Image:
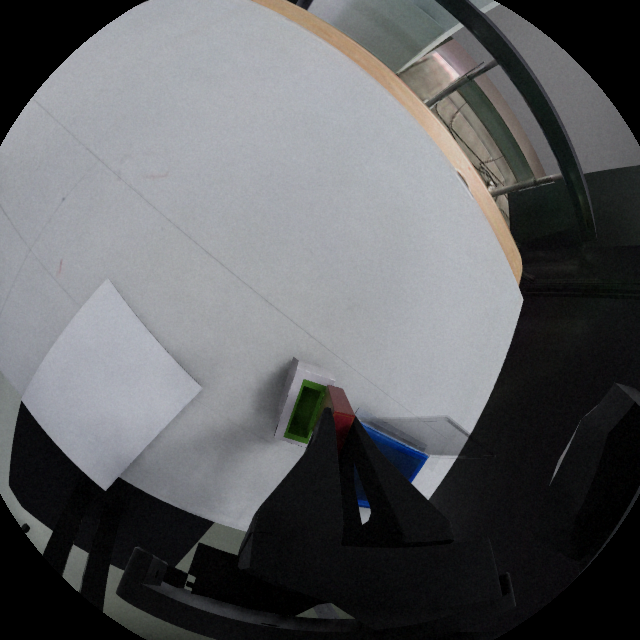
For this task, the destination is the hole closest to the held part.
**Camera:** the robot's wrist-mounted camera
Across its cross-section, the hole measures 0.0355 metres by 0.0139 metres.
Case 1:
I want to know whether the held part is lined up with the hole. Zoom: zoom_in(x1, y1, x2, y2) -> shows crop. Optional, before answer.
zoom_in(270, 350, 390, 470)
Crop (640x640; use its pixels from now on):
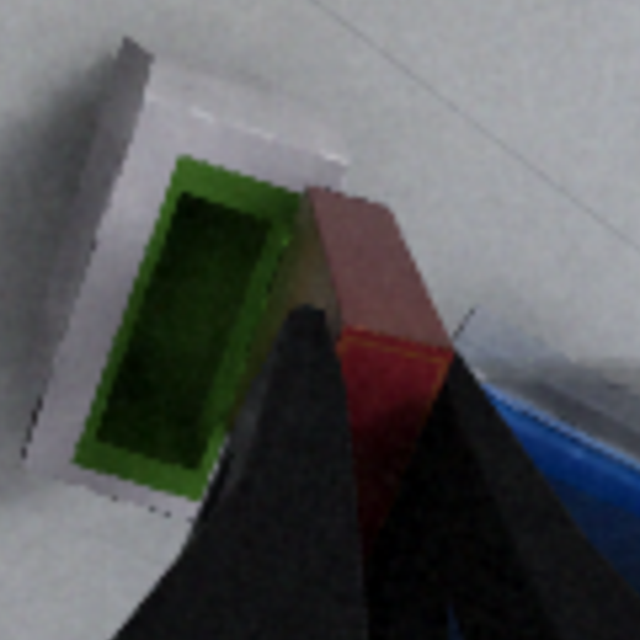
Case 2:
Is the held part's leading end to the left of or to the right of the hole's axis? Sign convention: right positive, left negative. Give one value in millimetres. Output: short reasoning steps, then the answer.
Leading end at (305, 313), hole at (189, 337)
Gap along the axis ≈ 4.7 mm
Pushed straight in, it lands at (303, 299)
Its miss has a component of 115.9 px right
Scale that way ≈ 8.23 px/mm
Offset = 115.9 / 8.23 = 14.1 mm
=> +14.1
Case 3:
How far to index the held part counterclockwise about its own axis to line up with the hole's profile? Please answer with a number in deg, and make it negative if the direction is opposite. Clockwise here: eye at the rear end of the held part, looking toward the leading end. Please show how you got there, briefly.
Across its leading end, its midline runs from (264, 302) to (346, 323)
Matched to the hole, that would run from (264, 301) to (346, 325)
So it's rolled about 2° counterclockwise
=> -2
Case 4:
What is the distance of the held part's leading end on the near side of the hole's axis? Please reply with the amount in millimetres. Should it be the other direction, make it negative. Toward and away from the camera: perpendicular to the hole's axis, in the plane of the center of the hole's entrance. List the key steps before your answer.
Leading end at (305, 313), hole at (189, 337)
Gap along the axis ≈ 4.7 mm
Pushed straight in, it lands at (303, 299)
Its miss has a component of 31.5 px to the near side
Scale that way ≈ 7.48 px/mm
Offset = 31.5 / 7.48 = 4.2 mm
=> +4.2
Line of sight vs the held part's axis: 23°
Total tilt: 1°
